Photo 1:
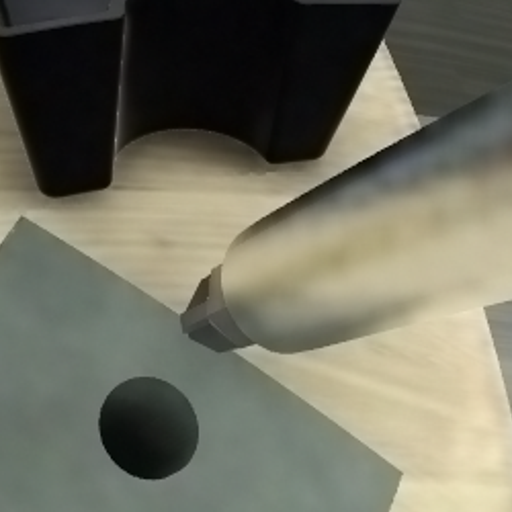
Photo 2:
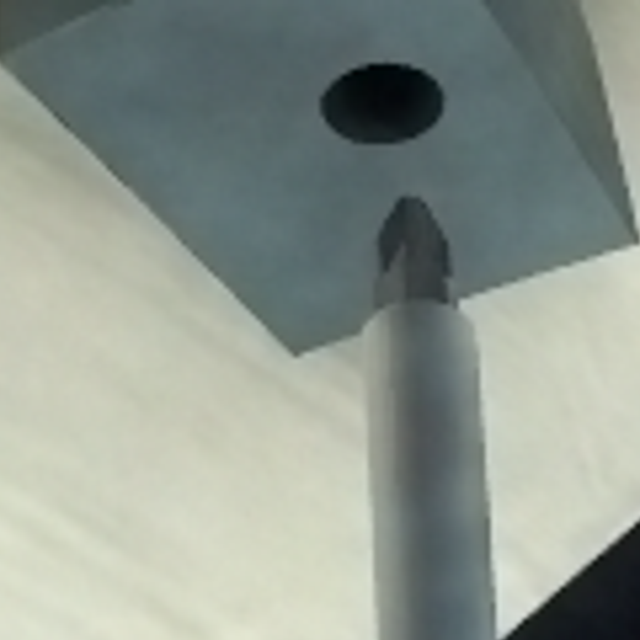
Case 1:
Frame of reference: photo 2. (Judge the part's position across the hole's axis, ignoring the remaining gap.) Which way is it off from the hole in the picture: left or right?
Right
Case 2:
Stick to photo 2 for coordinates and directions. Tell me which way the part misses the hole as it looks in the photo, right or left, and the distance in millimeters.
Right, 1.0 millimeters
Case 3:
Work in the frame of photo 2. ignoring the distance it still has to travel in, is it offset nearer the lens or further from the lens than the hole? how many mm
nearer the lens, 5.5 mm
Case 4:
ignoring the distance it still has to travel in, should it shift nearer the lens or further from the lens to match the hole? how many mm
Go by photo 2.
further from the lens, 5.5 mm
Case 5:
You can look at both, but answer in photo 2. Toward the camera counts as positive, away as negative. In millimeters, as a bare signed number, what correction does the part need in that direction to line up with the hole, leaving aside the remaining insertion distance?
-5.5
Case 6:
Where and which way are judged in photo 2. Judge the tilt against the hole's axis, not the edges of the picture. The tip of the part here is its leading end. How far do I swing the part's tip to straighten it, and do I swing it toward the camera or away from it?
8°, away from the camera
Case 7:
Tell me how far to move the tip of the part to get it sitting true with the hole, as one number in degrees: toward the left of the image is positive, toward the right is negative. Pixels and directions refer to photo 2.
4°
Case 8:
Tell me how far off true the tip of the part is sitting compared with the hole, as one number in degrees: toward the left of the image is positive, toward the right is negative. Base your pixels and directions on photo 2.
-4°
